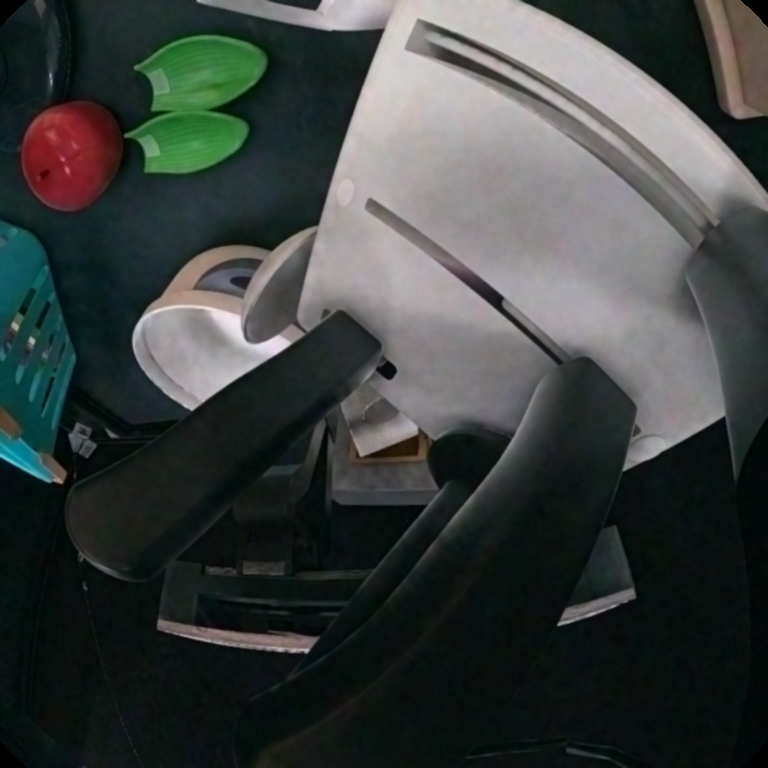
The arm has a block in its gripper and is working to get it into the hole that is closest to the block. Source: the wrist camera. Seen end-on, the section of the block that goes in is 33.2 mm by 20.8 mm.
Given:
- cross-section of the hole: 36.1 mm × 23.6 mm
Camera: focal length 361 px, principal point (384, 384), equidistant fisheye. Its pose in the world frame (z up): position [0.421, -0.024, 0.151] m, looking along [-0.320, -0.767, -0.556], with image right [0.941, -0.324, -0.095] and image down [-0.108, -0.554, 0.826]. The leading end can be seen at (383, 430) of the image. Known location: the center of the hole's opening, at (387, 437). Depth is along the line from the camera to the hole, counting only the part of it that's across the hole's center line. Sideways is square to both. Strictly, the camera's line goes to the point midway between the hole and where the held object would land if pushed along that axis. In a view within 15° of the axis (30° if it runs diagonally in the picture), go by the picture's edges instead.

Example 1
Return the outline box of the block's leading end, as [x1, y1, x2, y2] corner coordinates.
[348, 405, 419, 457]
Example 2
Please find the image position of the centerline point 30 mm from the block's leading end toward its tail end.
(375, 398)
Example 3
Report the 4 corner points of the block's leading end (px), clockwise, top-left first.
(348, 427), (404, 405), (419, 434), (360, 457)
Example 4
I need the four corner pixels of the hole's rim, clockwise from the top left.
(360, 421), (420, 416), (418, 455), (355, 458)
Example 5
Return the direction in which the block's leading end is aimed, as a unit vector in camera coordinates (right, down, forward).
[0.12, 0.62, 0.78]
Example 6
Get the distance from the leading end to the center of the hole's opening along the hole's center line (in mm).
9 mm
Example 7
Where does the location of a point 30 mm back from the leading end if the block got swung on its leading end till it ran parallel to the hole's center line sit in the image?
(362, 402)
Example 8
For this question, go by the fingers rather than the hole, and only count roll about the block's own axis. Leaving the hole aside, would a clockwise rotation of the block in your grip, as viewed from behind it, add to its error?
No
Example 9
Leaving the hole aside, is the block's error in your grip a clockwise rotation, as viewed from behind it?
No
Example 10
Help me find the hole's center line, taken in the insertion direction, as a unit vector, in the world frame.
[0.00, -1.00, 0.00]
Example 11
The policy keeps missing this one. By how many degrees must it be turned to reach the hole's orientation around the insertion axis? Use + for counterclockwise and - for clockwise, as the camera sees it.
-27°
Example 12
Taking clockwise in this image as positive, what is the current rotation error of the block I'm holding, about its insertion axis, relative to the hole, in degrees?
-27°
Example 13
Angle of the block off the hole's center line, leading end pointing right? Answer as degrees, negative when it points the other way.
-12
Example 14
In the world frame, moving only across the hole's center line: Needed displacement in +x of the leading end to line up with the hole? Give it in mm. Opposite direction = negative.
0
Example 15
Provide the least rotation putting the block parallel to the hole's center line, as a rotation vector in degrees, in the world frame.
[4, 0, 12]
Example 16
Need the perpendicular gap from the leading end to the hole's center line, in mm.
0 mm
